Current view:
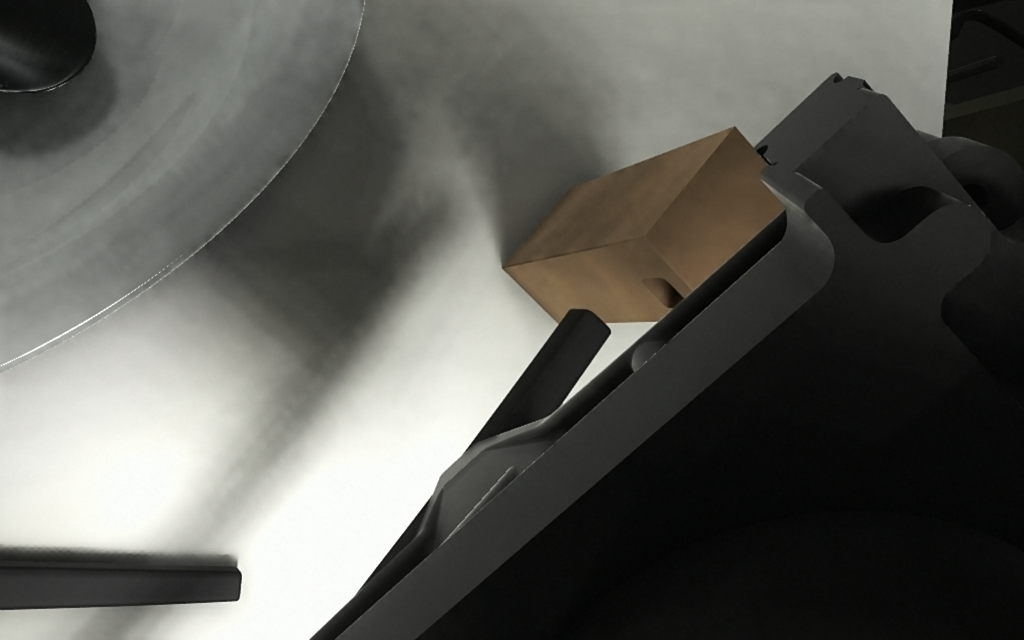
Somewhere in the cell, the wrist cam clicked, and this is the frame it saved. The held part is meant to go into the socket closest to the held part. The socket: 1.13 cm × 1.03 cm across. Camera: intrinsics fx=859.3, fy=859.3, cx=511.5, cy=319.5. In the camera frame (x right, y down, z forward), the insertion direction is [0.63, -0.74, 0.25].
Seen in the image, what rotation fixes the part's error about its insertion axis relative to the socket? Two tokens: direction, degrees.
anticlockwise 6

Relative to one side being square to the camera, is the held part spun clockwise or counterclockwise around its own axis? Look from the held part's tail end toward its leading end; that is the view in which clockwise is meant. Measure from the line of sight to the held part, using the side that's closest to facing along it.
Clockwise

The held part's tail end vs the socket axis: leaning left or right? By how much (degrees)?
Right, 3°

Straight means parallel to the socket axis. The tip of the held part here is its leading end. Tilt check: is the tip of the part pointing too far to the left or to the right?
left

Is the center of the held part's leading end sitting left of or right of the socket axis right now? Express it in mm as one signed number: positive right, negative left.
-9.5

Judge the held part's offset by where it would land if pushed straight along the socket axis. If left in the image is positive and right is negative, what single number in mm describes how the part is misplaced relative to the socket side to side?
+9.5 mm

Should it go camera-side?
Yes.

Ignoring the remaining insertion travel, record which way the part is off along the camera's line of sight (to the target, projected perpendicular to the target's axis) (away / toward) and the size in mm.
Away, 1.5 mm

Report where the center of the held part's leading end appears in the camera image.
(591, 319)

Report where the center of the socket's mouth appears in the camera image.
(665, 293)

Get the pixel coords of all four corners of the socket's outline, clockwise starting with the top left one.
(639, 279), (663, 276), (692, 307), (667, 308)

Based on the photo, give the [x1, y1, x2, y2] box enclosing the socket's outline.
[639, 276, 692, 308]

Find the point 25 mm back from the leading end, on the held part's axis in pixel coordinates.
(529, 405)

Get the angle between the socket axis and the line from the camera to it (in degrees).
68°

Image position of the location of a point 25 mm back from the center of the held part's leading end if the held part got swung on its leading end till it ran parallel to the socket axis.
(524, 401)

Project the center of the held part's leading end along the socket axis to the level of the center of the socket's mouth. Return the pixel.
(631, 270)

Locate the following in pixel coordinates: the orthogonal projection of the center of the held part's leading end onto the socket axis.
(625, 343)
